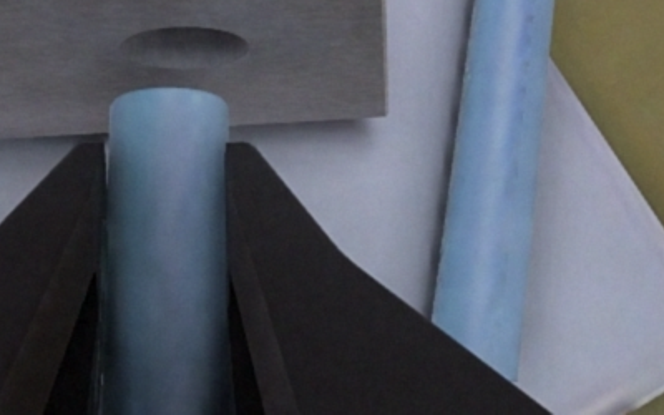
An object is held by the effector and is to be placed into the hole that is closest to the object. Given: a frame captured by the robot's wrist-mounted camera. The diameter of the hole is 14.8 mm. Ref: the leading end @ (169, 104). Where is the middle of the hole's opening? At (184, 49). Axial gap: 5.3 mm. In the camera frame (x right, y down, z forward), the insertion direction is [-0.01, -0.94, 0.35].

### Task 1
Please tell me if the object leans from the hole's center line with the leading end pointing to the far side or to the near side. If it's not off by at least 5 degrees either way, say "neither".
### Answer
neither

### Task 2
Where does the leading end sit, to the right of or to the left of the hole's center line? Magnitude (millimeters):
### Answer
left, 2 mm

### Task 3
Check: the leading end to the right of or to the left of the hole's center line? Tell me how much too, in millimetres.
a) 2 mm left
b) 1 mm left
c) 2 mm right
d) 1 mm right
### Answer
a

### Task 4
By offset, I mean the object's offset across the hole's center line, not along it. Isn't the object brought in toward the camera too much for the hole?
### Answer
No

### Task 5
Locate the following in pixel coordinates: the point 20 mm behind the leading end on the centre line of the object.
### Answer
(168, 279)

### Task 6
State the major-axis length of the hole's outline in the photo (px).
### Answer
129 px

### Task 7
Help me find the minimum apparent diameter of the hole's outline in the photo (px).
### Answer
42 px

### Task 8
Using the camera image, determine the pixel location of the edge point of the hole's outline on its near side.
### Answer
(184, 26)

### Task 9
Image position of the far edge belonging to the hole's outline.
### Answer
(184, 68)

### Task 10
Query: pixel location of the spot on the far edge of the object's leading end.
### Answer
(169, 119)

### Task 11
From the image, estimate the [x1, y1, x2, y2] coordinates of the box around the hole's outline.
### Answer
[119, 26, 249, 68]

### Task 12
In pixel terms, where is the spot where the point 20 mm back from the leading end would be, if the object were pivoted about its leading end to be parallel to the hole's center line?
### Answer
(169, 280)

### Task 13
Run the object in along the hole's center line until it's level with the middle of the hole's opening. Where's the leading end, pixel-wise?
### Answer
(169, 60)
